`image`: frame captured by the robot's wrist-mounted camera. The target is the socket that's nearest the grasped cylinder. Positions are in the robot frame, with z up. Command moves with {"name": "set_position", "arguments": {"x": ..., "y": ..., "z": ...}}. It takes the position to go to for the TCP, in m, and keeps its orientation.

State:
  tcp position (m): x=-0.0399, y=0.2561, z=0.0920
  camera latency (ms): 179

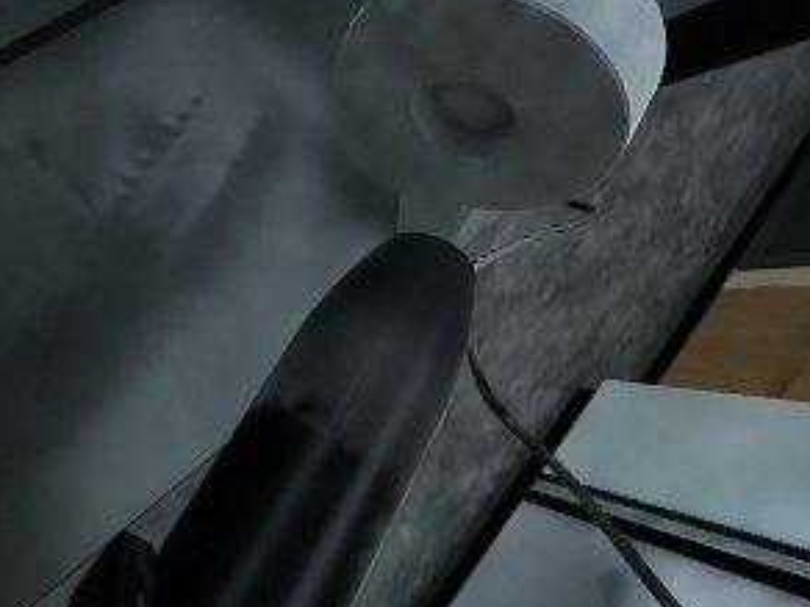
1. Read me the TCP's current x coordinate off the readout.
-0.0399
